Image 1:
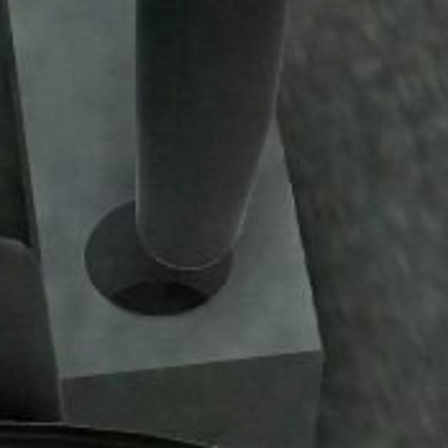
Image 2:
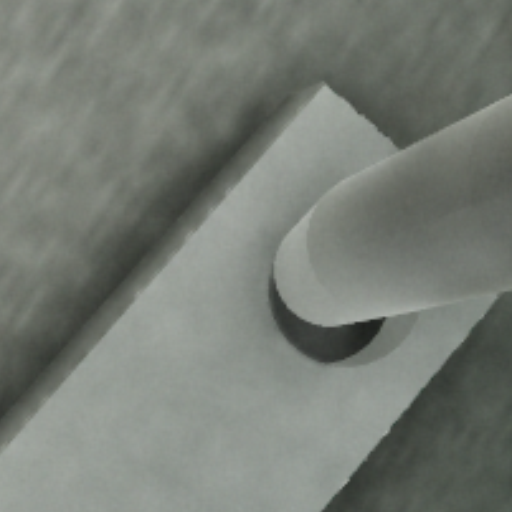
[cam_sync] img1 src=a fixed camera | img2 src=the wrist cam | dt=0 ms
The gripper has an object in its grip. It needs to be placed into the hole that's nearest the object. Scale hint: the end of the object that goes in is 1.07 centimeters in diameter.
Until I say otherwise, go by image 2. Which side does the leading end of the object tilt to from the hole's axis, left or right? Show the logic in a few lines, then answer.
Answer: Leading end at x=324, y=273
50 mm back along its center line: x=482, y=189
If it were straight, that would be at x=450, y=264
The difference has a component of 30.6 px right
At about 14.09 px/mm, that's 30.6 / 14.09 = 2.2 mm
Its back end leans asin(2.2 / 50) = 3° that way, so its leading end points left
=> Left
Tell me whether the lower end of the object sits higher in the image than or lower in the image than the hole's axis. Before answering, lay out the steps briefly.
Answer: Leading end at x=324, y=273, hole at x=346, y=288
Gap along the axis ≈ 2.6 mm
Pushed straight in, it lands at x=319, y=273
Its miss has a component of 14.8 px up in the image
Scale that way ≈ 11.74 px/mm
Offset = 14.8 / 11.74 = 1.3 mm
=> Higher
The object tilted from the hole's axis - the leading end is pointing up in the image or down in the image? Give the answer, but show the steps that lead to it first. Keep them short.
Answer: Leading end at x=324, y=273
50 mm back along its center line: x=482, y=189
If it were straight, that would be at x=450, y=264
The difference has a component of 75.9 px up in the image
At about 14.41 px/mm, that's 75.9 / 14.41 = 5.3 mm
Its back end leans asin(5.3 / 50) = 6° that way, so its leading end points down in the image
=> Down
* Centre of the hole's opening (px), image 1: x=158, y=256
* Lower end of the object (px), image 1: x=187, y=231
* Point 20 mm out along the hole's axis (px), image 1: x=159, y=122
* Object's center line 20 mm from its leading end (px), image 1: x=202, y=115
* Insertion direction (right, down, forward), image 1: [0.05, 0.50, 0.86]
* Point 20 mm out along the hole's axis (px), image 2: x=392, y=286
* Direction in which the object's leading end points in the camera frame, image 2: [-0.40, 0.25, 0.88]
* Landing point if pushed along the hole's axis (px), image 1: x=186, y=247
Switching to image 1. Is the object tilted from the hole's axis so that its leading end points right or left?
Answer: Left
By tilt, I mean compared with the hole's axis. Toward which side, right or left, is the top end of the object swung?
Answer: right
